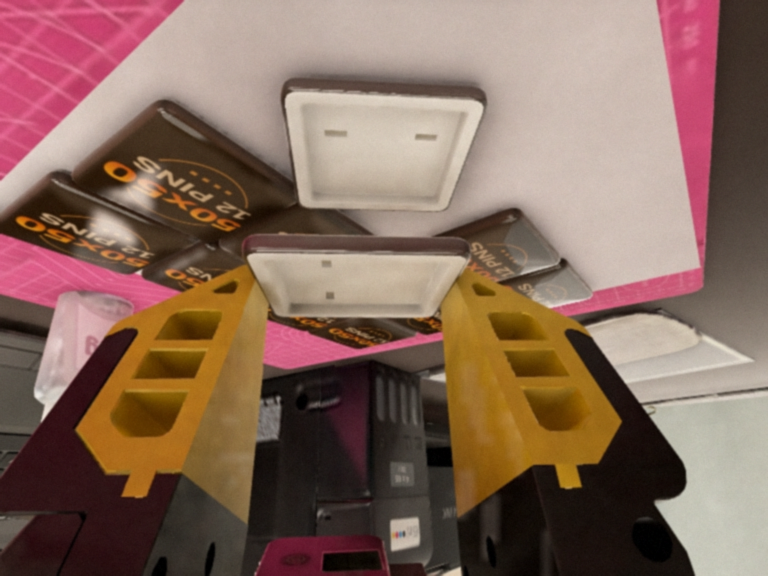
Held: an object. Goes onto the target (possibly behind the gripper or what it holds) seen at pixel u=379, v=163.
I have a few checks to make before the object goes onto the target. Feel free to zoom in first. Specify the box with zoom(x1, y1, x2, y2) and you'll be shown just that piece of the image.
zoom(190, 0, 630, 440)
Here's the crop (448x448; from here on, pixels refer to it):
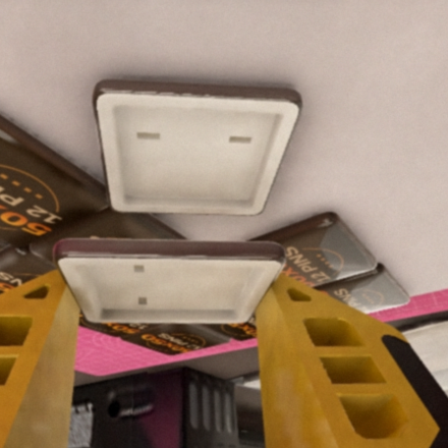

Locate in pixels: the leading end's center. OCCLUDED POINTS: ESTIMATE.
[169, 274]

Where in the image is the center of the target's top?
[192, 166]

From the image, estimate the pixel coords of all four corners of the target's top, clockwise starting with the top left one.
[88, 88], [309, 99], [263, 218], [108, 213]

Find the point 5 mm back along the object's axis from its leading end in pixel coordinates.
[169, 292]

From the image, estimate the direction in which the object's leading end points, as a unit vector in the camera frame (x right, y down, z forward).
[-0.02, -0.94, 0.34]

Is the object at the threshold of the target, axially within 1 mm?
No

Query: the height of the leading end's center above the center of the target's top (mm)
30.8 mm

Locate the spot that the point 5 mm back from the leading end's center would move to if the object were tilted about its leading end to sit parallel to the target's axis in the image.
[169, 292]

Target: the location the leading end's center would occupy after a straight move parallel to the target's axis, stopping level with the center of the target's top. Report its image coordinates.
[169, 178]

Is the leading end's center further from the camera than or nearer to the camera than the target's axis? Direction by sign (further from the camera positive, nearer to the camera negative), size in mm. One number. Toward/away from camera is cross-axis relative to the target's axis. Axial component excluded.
+5.6

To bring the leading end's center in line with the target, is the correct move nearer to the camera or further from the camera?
Nearer

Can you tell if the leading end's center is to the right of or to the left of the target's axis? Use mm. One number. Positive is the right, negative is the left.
-6.6

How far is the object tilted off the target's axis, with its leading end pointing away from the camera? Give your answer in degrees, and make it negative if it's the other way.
-4

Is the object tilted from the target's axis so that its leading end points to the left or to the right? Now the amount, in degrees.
0°

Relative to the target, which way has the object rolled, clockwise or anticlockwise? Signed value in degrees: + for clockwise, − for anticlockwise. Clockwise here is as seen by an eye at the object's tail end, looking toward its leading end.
-1

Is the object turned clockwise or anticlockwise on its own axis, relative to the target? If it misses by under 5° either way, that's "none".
none
